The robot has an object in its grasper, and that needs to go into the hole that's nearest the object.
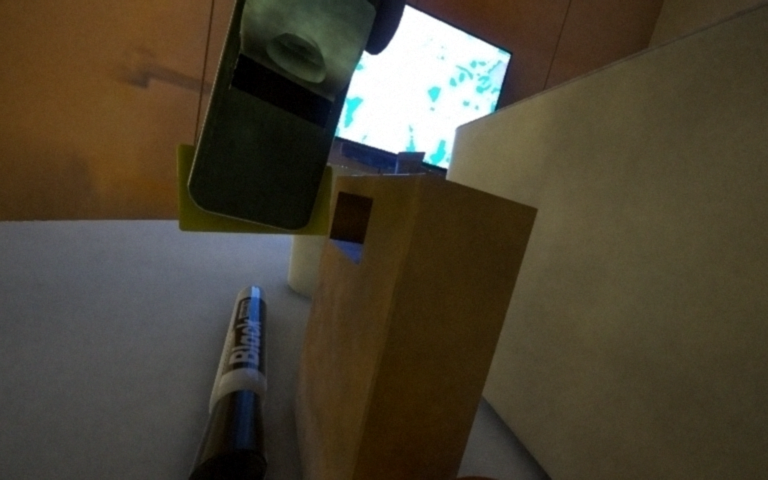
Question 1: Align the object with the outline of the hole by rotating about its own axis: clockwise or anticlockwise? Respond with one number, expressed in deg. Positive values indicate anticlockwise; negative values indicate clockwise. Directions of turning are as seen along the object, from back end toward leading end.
0
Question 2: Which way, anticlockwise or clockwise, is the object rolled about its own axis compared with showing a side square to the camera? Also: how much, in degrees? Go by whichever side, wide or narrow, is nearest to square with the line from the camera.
Clockwise, 3°
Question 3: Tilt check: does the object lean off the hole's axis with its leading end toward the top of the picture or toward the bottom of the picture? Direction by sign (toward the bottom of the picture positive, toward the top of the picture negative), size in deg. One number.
-7
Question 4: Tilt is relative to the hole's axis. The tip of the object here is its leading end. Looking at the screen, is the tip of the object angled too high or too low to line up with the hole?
Too high
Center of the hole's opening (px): [347, 222]
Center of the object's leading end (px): [317, 197]
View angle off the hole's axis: 72°
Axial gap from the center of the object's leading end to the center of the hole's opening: 10.4 mm
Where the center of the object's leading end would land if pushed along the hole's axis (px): [351, 204]
